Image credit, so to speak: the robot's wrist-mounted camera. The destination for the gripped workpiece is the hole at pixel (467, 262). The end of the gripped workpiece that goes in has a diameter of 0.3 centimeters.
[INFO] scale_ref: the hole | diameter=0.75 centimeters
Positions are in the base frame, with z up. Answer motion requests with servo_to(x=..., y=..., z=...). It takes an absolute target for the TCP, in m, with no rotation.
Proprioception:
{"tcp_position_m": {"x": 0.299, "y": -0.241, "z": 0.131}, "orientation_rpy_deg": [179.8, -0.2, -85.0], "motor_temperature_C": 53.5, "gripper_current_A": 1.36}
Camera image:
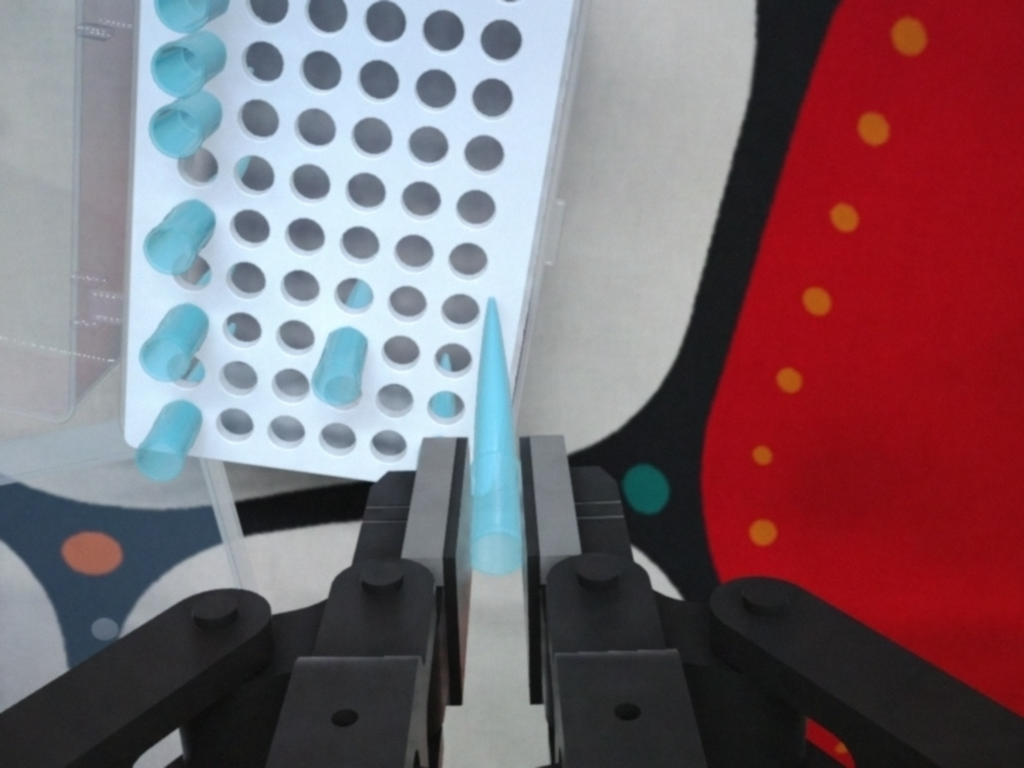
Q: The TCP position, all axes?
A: {"x": 0.299, "y": -0.241, "z": 0.131}
